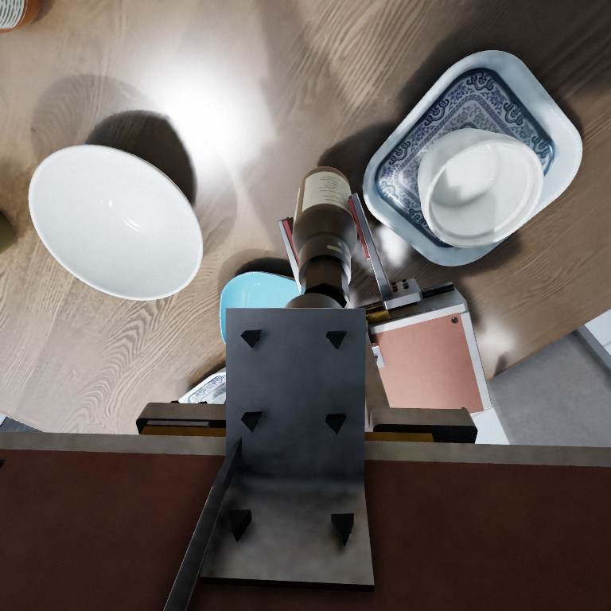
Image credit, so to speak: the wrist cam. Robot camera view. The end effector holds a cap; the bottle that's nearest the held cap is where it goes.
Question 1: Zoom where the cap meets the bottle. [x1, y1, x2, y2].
[250, 230, 370, 350]
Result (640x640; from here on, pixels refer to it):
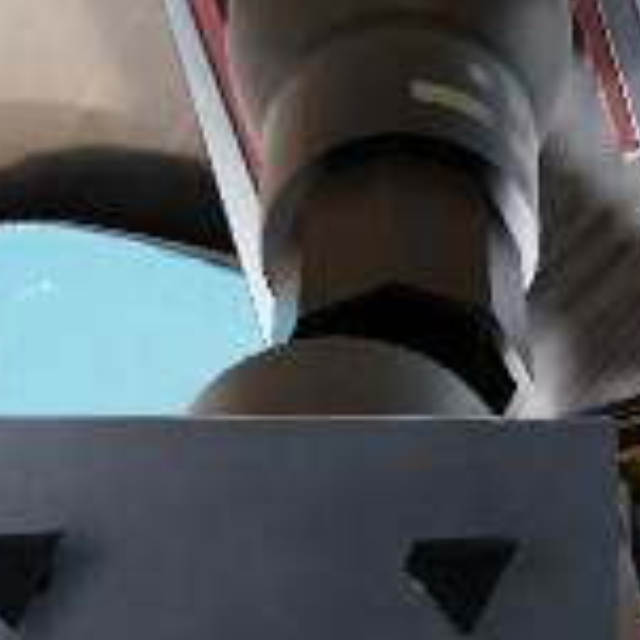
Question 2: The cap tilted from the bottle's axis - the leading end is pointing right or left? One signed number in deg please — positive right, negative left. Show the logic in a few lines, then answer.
Leading end at (338, 491)
10 mm back along its center line: (334, 555)
If it were straight, that would be at (335, 568)
The difference has a component of 1.3 px left
At about 11.85 px/mm, that's 1.3 / 11.85 = 0.1 mm
Its back end leans asin(0.1 / 10) = 1° that way, so its leading end points right
Final answer: +1
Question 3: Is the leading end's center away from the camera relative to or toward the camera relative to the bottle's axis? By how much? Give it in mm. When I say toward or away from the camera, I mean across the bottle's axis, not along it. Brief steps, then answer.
Leading end at (338, 491), bottle at (399, 391)
Gap along the axis ≈ 18.2 mm
Pushed straight on, it lands at (342, 369)
Its miss has a component of 21.2 px toward the camera
Scale that way ≈ 8.27 px/mm
Offset = 21.2 / 8.27 = 2.6 mm
Final answer: 2.6 mm toward
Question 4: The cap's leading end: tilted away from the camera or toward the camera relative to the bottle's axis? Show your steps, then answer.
Leading end at (338, 491)
10 mm back along its center line: (334, 555)
If it were straight, that would be at (335, 568)
The difference has a component of 12.1 px toward the camera
At about 8.77 px/mm, that's 12.1 / 8.77 = 1.4 mm
Its back end leans asin(1.4 / 10) = 8° that way, so its leading end points away from the camera
Final answer: away
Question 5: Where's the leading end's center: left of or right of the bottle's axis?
left
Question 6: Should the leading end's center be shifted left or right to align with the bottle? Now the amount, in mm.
5.5 mm right
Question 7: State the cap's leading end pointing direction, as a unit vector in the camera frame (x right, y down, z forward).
[0.05, -0.50, 0.87]
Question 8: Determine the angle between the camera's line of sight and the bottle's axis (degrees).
37
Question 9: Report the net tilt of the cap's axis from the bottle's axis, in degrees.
8
